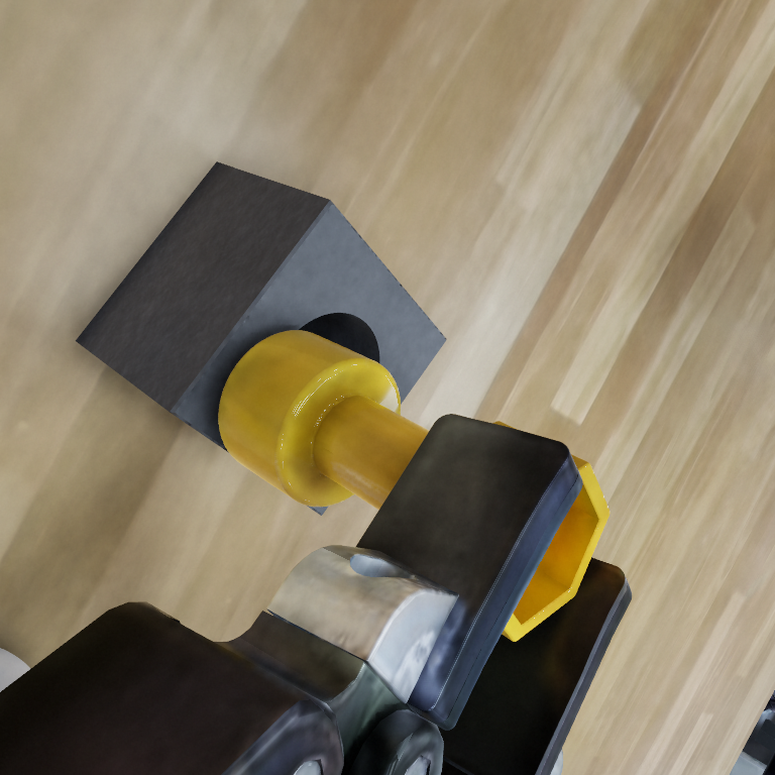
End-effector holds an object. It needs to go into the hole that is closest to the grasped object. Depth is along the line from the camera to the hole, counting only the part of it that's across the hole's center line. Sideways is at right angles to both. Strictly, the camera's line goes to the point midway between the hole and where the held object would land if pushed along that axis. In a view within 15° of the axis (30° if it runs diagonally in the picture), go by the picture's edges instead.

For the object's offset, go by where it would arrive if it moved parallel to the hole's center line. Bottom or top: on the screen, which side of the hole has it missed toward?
bottom
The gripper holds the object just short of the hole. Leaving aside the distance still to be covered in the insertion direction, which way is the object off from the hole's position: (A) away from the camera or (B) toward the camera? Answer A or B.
B
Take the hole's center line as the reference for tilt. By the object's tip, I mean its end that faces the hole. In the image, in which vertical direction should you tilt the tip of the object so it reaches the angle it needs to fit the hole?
Up
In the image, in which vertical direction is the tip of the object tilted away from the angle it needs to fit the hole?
Down
